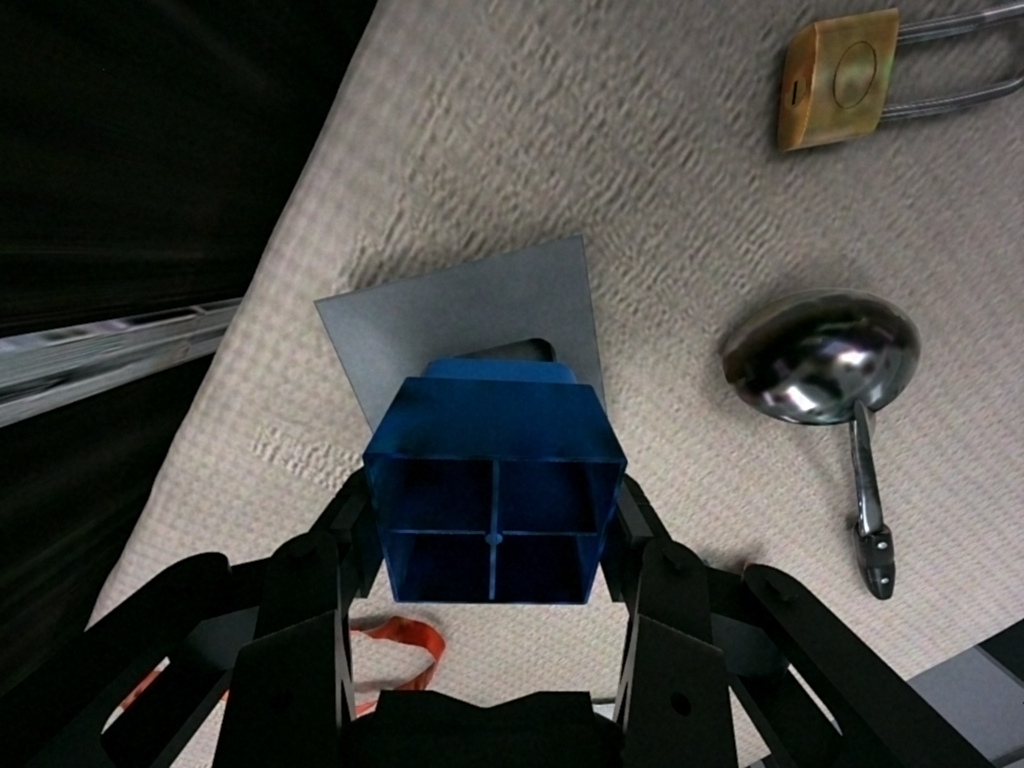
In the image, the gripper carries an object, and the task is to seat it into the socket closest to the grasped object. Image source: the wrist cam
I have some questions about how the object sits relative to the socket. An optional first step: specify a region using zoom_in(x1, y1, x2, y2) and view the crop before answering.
zoom_in(310, 260, 620, 570)
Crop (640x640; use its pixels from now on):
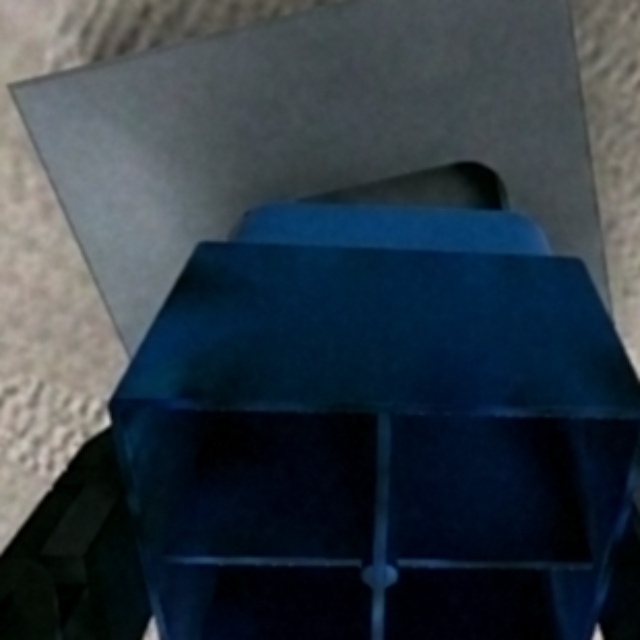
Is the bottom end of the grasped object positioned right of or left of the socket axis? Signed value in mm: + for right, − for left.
-0.2
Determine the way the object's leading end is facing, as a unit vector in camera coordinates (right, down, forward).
[-0.01, -0.48, 0.88]
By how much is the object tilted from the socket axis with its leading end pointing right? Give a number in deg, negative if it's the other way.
1
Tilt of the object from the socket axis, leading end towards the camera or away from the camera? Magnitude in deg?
towards, 7 deg
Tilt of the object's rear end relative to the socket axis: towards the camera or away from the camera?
away
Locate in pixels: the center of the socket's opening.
(391, 316)
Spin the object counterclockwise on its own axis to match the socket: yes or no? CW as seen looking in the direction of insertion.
yes
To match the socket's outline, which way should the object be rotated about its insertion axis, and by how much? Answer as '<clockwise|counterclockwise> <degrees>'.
counterclockwise 16
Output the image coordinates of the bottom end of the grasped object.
(389, 338)
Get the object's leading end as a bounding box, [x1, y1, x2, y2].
[234, 199, 552, 450]
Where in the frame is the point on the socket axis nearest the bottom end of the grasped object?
(390, 338)
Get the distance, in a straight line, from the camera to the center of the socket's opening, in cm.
15.1 cm
